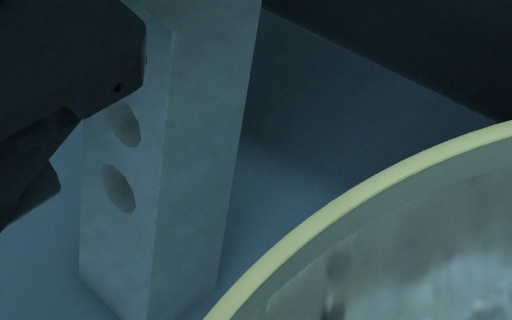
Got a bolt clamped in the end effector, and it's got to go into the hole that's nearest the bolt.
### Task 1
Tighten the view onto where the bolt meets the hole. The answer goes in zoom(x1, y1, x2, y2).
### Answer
zoom(0, 40, 200, 240)
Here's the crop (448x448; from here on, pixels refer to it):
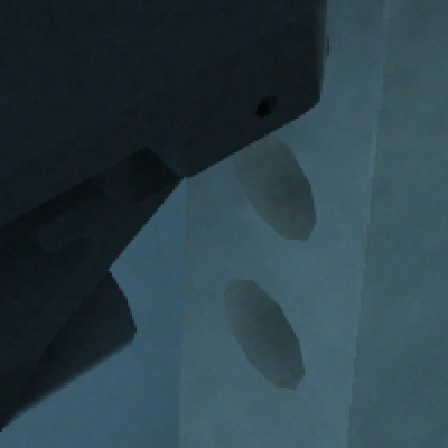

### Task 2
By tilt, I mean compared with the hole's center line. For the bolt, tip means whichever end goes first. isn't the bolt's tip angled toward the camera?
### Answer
yes

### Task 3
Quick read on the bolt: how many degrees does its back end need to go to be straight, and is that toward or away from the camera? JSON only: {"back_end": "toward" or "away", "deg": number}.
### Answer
{"back_end": "toward", "deg": 3.6}

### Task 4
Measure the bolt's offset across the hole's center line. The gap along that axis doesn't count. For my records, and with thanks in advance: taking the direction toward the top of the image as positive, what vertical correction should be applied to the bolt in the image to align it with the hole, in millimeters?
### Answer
+1.4 mm

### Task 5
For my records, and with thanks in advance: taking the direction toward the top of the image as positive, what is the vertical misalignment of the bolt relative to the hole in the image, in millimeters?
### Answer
-1.4 mm

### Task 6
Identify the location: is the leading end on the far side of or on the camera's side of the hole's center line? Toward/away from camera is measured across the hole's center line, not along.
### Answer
Camera's side

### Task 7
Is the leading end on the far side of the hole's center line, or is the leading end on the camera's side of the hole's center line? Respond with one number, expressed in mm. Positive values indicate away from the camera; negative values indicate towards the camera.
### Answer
-4.5

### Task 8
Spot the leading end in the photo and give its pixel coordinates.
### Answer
[96, 290]

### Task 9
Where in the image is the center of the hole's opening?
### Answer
[273, 181]

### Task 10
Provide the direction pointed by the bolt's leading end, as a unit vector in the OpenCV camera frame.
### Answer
[0.73, -0.50, 0.47]

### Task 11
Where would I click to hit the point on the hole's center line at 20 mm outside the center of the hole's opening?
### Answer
[150, 249]

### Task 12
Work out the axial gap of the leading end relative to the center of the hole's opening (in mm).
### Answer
31.2

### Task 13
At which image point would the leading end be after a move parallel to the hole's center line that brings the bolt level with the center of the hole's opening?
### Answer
[292, 182]
